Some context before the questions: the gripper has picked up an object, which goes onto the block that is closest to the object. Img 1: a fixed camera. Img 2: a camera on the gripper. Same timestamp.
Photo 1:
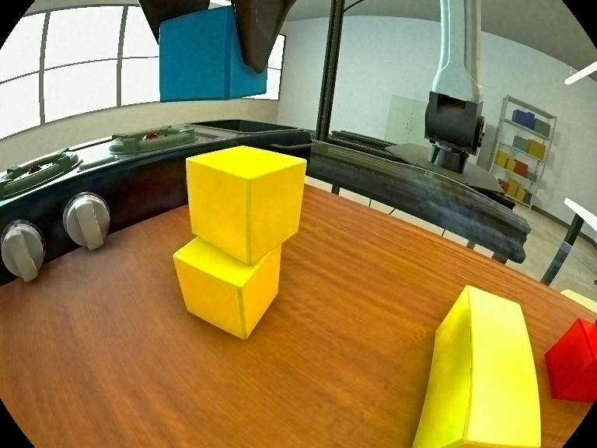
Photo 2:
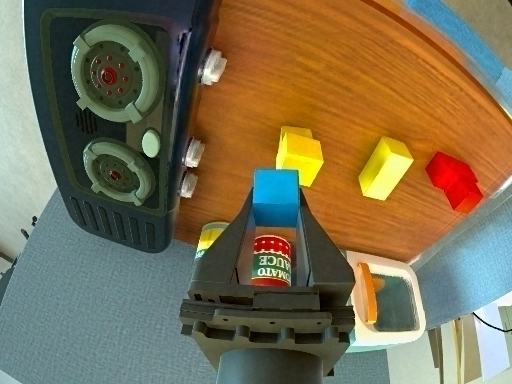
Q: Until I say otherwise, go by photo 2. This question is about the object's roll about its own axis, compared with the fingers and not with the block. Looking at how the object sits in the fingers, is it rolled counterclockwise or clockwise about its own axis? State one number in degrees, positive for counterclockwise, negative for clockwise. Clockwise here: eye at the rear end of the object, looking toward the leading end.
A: -1

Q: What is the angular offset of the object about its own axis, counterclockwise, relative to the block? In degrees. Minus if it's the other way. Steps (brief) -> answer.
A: Across its leading end, its midline runs from (256, 181) to (297, 182)
Matched to the block, that would run from (256, 178) to (296, 186)
So it's rolled about 15° counterclockwise
So: 15

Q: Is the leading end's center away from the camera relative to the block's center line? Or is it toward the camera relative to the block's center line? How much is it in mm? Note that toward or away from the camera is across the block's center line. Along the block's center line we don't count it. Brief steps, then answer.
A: Photo 2: leading end at (276, 182), block at (299, 170)
Photo 1: leading end at (214, 96), block at (245, 157)
Let g be the gap along the axis, d the offset away from photo 2's camera, and s the offset to the right in photo 2
s ≈ -17.0 mm
In photo 2 it looks 7.3 mm out along the axis: 0.66 g + 0.75 d + 0.05 s = 7.3
In photo 1 it looks 22.6 mm out along the axis: 0.97 g - 0.22 d - 0.1 s = 22.6
Solving: g = 20.0 mm, d = -6.7 mm
So: toward, 6.7 mm

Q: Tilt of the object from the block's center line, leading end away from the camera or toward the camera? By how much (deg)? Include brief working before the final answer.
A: If it were straight, the object would be seen about 44° from end-on
It's seen about 50° from end-on
Its rear end leans 50 - 44 = 6° away from the camera, so its leading end points toward the camera
So: toward, 6°
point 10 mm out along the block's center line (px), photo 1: (247, 127)
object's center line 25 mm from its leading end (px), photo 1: (216, 30)
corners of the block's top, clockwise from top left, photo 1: (182, 158), (243, 144), (308, 159), (250, 177)
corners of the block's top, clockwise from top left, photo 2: (286, 151), (324, 161), (310, 187), (275, 179)
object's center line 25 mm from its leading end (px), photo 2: (275, 211)
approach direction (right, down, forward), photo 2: [0.09, -0.72, 0.69]
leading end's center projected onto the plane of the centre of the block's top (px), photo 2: (277, 164)
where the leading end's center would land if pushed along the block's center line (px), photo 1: (213, 148)

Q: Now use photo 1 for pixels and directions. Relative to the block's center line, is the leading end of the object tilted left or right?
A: right

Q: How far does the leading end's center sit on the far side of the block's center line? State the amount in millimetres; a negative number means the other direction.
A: 14.2

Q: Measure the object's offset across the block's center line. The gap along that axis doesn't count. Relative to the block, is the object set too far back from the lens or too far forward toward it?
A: Too far back from the lens, 14.2 mm.
